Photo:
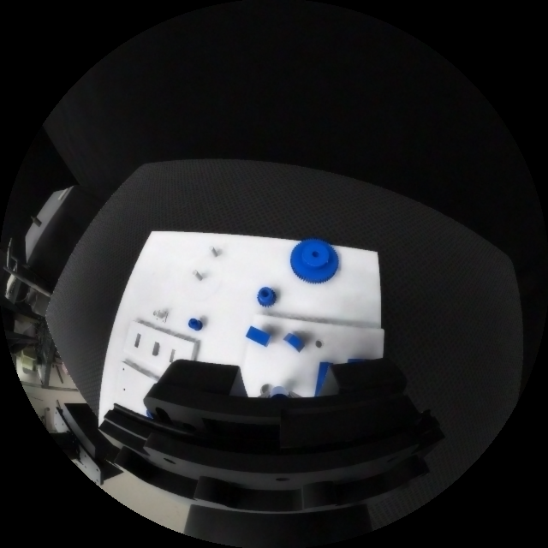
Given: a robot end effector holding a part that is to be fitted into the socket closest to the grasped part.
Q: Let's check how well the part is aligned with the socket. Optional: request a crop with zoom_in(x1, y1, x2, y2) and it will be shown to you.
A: zoom_in(220, 340, 320, 440)
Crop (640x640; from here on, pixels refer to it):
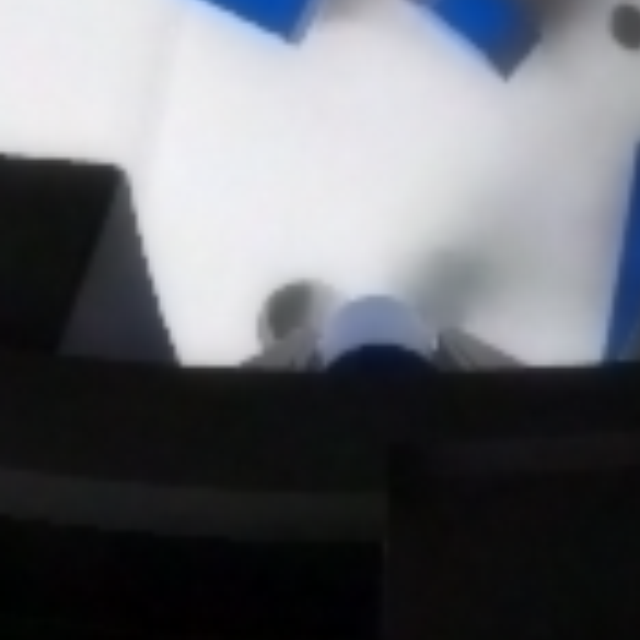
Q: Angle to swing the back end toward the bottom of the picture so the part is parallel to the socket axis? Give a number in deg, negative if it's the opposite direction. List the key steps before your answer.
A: Leading end at (375, 343)
20 mm back along its center line: (377, 365)
If it were straight, that would be at (368, 368)
The difference has a component of 2.8 px toward the top of the picture
At about 6.81 px/mm, that's 2.8 / 6.81 = 0.4 mm
Its back end leans asin(0.4 / 20) = 1° that way, so its leading end points toward the bottom of the picture
Answer: 1
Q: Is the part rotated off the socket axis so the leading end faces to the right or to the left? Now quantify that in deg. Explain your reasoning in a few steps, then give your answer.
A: Leading end at (375, 343)
20 mm back along its center line: (377, 365)
If it were straight, that would be at (368, 368)
The difference has a component of 8.7 px to the right
At about 7.45 px/mm, that's 8.7 / 7.45 = 1.2 mm
Its back end leans asin(1.2 / 20) = 3° that way, so its leading end points to the left
Answer: 3° left
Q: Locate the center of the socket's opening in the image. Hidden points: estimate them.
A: (309, 329)
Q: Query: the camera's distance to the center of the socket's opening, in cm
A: 20.7 cm
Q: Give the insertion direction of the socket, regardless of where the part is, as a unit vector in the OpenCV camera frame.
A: [0.07, 0.43, 0.90]
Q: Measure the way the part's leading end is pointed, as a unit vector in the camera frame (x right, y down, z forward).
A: [0.01, 0.45, 0.89]
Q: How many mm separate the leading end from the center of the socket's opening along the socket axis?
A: Unclear from nearly end-on: about 0 to 20 mm. A look from the side would settle it.
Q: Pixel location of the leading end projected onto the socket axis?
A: (301, 341)
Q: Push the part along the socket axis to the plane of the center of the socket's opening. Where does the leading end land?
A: (379, 331)
